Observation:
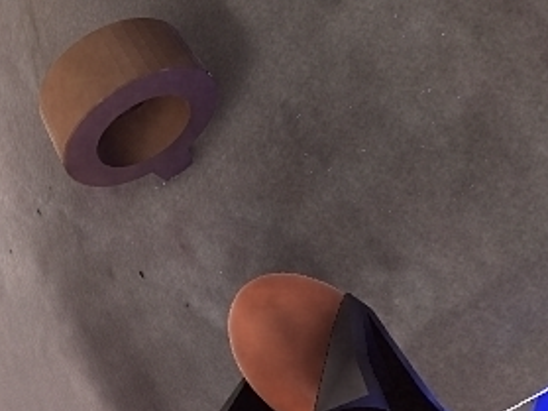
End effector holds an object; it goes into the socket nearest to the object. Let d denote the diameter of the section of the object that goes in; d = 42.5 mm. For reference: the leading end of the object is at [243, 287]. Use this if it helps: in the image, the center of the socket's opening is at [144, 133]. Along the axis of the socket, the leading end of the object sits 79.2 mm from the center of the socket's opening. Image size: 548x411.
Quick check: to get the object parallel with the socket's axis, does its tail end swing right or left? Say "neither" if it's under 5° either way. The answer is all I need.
Left
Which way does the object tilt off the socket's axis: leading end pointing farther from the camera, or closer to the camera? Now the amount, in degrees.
Farther, 1°
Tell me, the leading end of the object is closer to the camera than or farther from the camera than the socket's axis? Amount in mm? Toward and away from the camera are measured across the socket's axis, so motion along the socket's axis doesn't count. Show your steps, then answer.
Leading end at [243, 287], socket at [144, 133]
Gap along the axis ≈ 79.2 mm
Pushed straight in, it lands at [130, 111]
Its miss has a component of 26.0 px closer to the camera
Scale that way ≈ 1.31 px/mm
Offset = 26.0 / 1.31 = 19.8 mm
Answer: Closer, 19.8 mm
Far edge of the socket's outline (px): [157, 154]
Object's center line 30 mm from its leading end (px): [310, 352]
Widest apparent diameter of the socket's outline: 105 px
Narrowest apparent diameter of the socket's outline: 54 px
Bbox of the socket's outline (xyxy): [96, 95, 190, 167]
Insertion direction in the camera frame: [-0.59, -0.73, 0.34]
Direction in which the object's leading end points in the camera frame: [-0.72, -0.62, 0.30]
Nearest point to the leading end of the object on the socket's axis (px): [249, 294]
